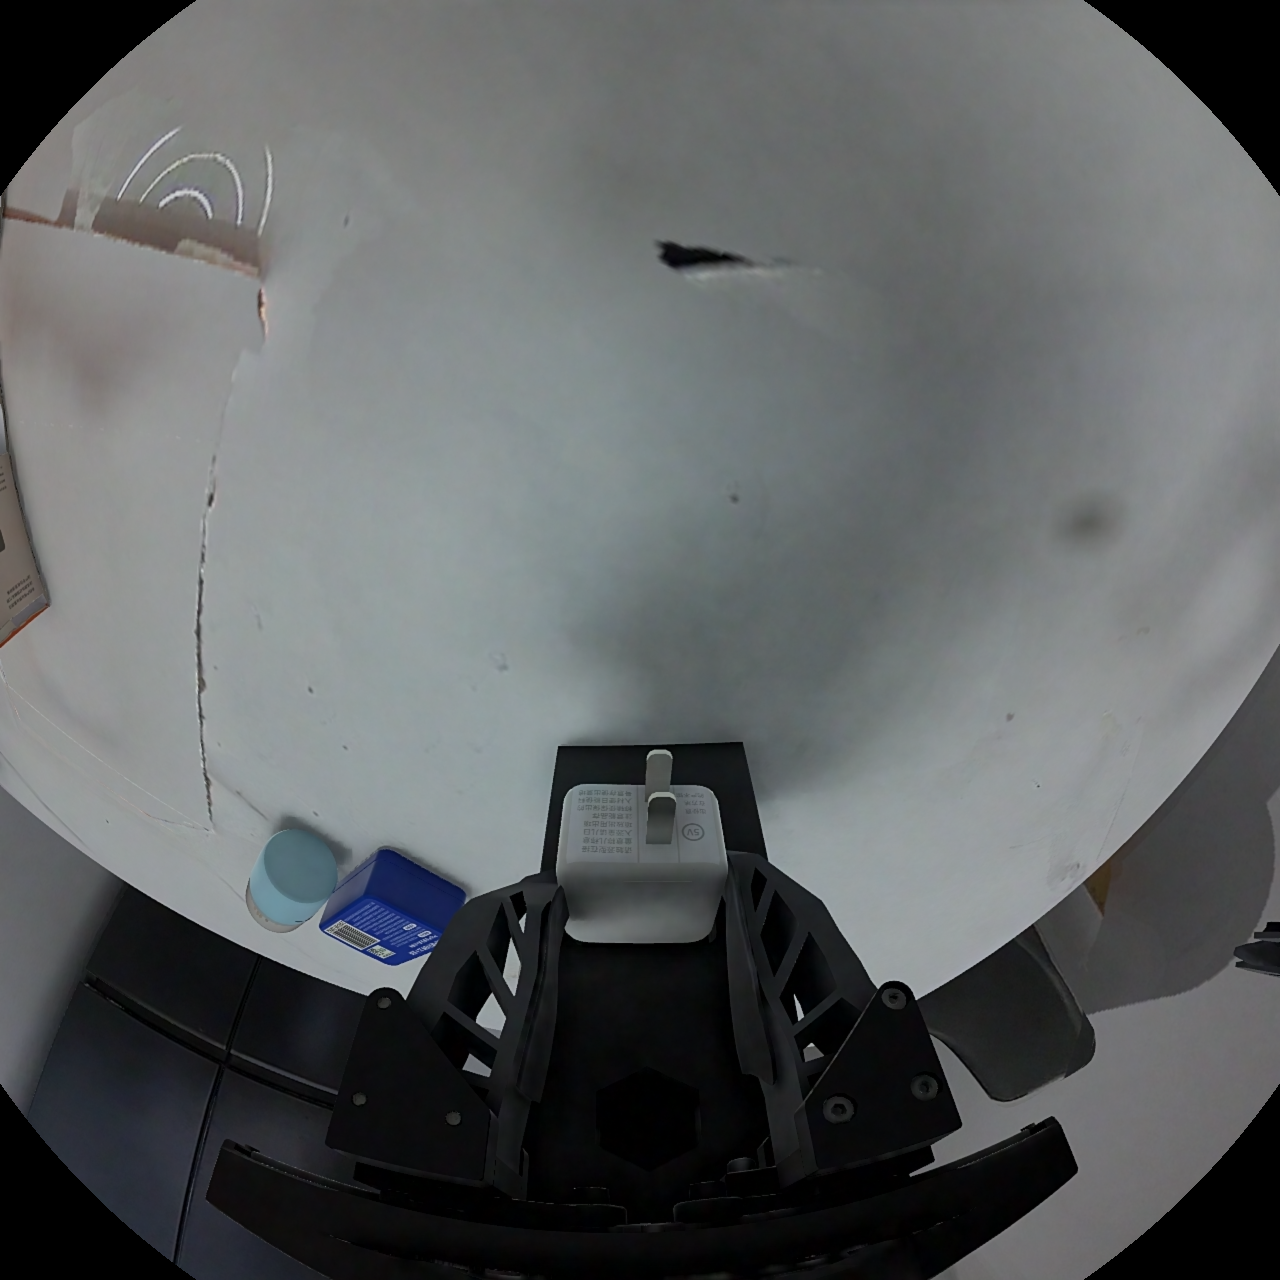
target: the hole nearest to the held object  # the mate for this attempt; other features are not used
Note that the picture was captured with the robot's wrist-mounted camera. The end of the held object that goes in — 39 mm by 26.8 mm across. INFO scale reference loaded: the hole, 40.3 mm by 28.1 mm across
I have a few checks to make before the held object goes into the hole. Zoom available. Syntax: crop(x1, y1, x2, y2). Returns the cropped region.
crop(500, 710, 800, 1010)
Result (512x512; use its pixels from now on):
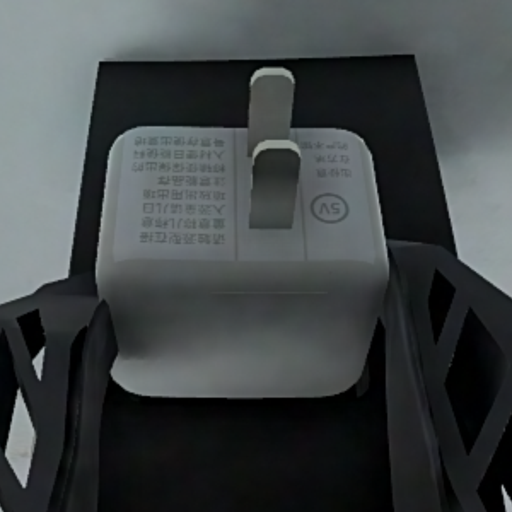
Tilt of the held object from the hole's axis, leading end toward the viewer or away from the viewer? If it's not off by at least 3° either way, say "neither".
neither
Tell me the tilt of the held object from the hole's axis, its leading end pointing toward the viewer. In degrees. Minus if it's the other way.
1
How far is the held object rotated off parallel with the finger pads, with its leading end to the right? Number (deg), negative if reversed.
0
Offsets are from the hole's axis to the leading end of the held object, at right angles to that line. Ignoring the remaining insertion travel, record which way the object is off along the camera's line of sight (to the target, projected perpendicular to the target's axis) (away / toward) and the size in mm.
Toward, 3.0 mm
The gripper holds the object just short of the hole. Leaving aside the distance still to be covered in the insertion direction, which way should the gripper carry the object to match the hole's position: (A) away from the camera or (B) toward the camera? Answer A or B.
A
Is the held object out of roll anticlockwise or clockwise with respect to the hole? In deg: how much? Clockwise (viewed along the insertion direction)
0°
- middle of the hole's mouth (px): [246, 331]
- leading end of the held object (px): [234, 334]
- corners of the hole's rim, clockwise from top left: [133, 265], [356, 260], [371, 397], [123, 402]
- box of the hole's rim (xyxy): [123, 260, 371, 402]
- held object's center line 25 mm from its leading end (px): [239, 248]
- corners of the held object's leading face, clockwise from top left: [135, 270], [331, 272], [343, 399], [126, 398]
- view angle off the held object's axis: 31°
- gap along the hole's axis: 4.3 mm
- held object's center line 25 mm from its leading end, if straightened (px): [230, 252]
